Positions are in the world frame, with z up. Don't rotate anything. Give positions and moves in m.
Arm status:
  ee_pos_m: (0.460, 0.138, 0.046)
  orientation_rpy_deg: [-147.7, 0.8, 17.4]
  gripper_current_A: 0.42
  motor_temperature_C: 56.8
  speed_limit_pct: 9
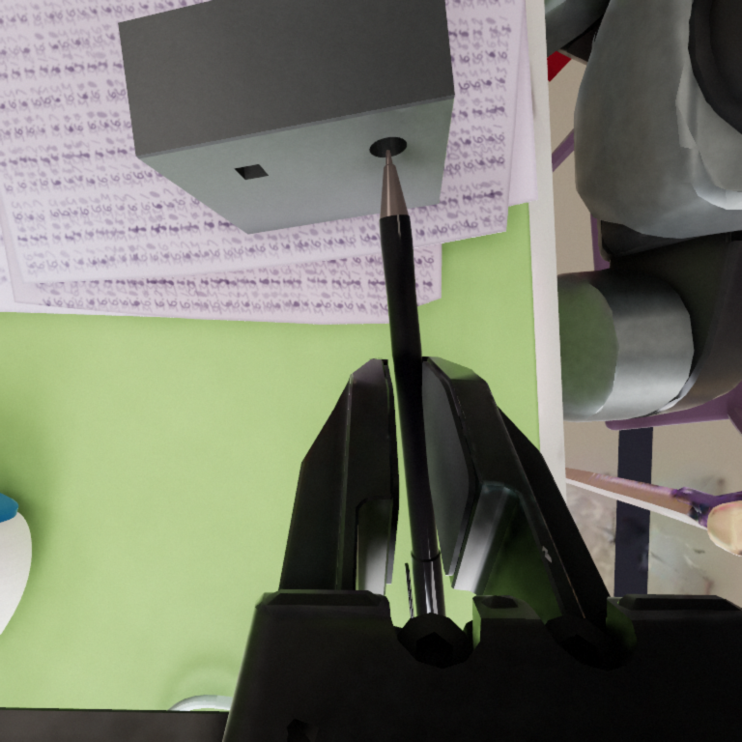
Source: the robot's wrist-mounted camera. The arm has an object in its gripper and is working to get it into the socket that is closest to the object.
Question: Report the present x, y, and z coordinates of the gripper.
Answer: (0.460, 0.138, 0.046)
